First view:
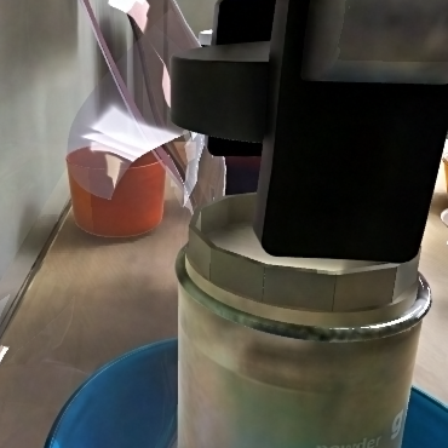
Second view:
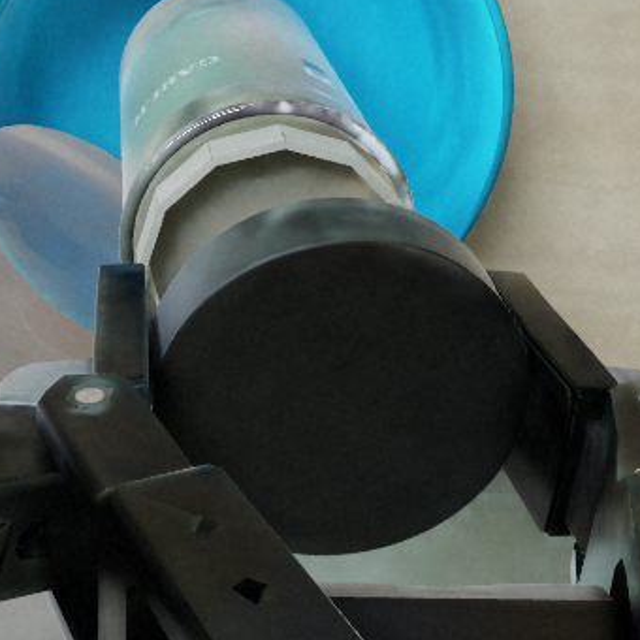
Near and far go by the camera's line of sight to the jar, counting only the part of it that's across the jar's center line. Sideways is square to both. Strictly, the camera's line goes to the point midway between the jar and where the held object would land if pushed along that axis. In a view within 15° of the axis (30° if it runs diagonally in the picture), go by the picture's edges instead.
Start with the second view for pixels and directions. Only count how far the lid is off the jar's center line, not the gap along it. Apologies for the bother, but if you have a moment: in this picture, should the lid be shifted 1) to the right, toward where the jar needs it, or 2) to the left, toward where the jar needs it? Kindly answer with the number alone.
2
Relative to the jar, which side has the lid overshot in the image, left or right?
Right
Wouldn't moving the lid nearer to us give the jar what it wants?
Yes
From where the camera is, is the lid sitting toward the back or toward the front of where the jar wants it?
back
